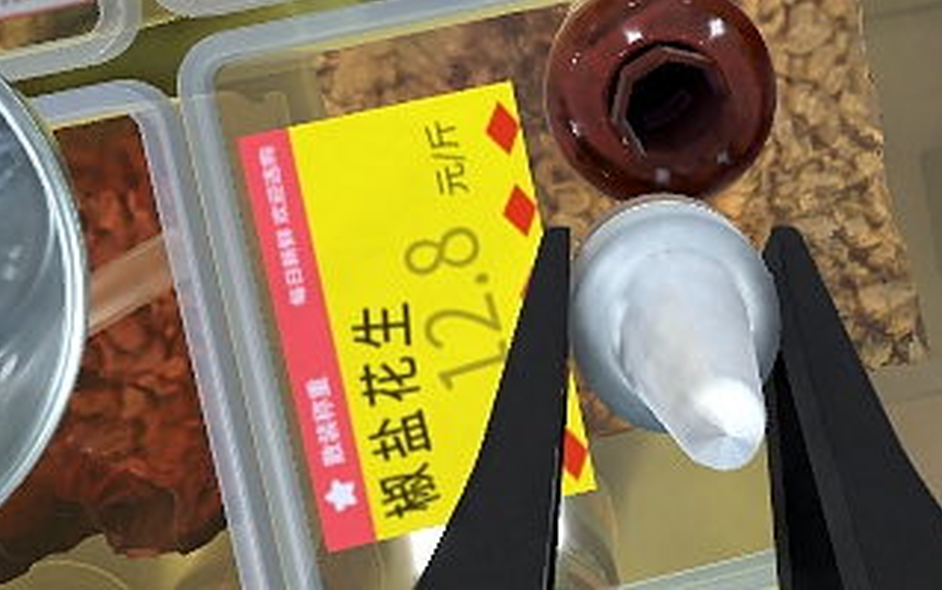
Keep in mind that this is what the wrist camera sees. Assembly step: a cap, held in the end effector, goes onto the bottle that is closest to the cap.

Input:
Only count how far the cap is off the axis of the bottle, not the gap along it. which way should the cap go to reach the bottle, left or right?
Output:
right
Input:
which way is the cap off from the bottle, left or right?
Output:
left
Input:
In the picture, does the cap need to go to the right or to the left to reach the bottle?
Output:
It needs to go to the right.
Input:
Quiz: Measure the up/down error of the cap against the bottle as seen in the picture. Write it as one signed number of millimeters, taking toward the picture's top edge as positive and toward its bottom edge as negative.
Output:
-21 mm
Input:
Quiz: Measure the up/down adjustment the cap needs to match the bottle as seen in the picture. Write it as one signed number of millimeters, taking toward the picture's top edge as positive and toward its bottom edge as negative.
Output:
+21 mm
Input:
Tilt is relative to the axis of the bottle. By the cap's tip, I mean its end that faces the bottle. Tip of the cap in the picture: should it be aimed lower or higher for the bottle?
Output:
higher
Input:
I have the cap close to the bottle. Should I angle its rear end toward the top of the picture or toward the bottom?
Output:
Bottom
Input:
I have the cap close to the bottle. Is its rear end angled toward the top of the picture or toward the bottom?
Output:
Top
